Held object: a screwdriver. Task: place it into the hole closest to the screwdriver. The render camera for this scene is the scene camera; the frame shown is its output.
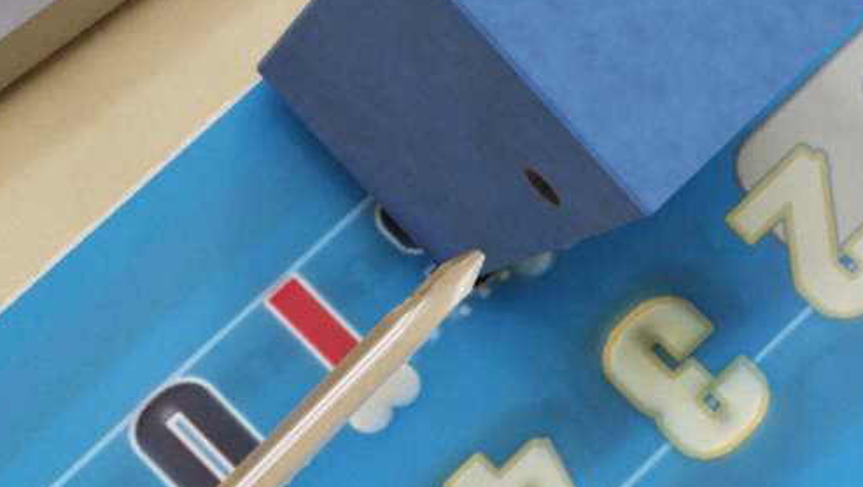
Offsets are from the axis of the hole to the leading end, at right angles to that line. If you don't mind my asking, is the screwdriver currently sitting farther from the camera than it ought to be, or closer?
closer

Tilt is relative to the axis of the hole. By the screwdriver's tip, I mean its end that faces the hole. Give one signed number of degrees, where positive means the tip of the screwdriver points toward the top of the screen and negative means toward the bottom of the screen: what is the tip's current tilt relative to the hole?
2

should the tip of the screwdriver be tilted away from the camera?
yes
